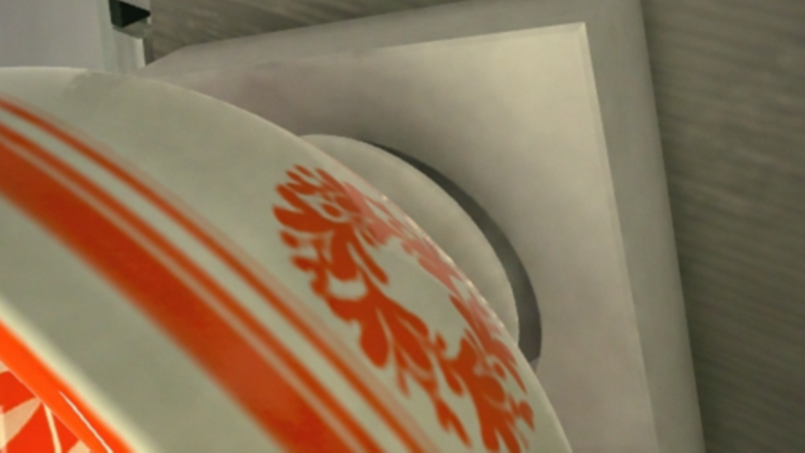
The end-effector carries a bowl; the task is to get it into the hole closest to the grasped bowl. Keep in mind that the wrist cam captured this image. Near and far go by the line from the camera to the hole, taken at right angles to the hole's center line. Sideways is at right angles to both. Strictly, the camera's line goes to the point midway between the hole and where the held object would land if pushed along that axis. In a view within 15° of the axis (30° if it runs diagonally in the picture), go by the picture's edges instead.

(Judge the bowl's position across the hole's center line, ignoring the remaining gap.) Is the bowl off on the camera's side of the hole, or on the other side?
the camera's side
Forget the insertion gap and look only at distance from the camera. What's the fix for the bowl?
Move it away from the camera.
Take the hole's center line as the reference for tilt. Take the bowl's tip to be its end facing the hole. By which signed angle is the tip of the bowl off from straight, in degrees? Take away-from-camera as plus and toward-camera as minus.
-6°
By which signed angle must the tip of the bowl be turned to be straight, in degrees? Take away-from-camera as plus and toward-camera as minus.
+6°
